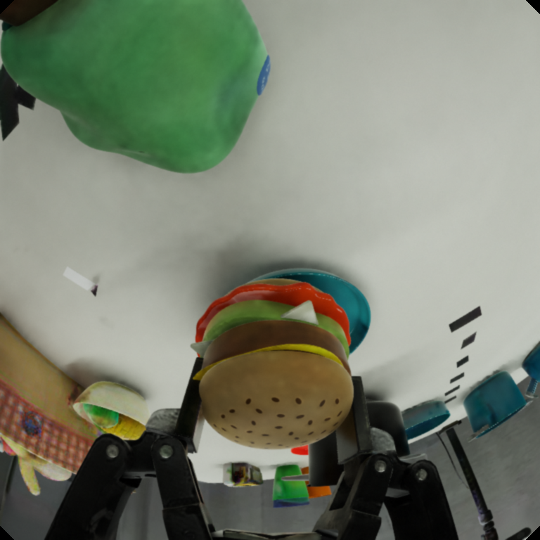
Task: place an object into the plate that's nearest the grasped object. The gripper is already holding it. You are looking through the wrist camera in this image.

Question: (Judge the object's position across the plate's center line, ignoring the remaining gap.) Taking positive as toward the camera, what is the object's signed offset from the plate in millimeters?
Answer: +19 mm

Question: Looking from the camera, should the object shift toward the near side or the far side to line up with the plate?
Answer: Far side

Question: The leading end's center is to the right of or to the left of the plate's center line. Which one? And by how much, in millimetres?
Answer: Left, 10 mm

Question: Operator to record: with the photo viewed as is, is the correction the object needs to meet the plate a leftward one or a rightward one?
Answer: Rightward

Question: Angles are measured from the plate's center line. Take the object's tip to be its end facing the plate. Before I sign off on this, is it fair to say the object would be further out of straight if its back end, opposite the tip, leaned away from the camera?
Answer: No

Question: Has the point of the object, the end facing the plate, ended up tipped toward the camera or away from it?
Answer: Away from it
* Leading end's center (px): (274, 329)
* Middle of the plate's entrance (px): (293, 337)
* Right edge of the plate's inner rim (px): (368, 325)
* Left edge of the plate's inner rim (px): (216, 346)
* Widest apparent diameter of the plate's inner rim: 156 px
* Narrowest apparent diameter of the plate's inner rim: 99 px
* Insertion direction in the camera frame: [-0.06, -0.58, 0.81]
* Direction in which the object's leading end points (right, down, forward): [-0.01, -0.53, 0.85]
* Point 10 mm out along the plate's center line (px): (295, 350)
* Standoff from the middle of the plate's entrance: 7 mm
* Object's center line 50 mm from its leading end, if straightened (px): (283, 416)
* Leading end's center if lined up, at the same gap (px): (295, 347)
